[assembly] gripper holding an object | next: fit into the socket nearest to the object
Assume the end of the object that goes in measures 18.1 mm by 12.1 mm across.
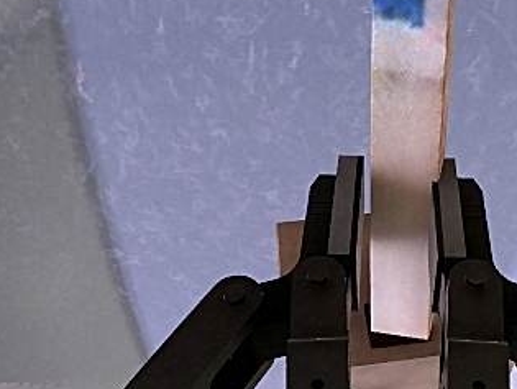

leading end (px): [402, 323]
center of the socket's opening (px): [403, 321]
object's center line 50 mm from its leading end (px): [408, 183]
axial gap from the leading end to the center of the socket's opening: 2.9 mm
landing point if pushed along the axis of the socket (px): [402, 328]
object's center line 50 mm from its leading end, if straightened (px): [410, 213]
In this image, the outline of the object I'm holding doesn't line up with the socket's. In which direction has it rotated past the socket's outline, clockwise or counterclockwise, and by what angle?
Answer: Clockwise, 21.1°.
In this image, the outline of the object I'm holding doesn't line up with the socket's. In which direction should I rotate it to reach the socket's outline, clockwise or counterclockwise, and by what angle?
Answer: Counterclockwise, 21.1°.
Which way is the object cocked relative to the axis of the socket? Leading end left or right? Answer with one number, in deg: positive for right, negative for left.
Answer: 1.3
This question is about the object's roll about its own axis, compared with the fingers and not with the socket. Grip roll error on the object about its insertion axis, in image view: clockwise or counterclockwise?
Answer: clockwise
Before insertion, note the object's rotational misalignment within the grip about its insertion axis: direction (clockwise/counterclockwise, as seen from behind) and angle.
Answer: Clockwise, 11.4°
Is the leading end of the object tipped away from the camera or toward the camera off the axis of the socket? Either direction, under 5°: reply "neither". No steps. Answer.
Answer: toward
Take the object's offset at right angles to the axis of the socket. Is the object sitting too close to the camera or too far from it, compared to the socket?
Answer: Too close
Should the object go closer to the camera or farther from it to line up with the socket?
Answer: Farther
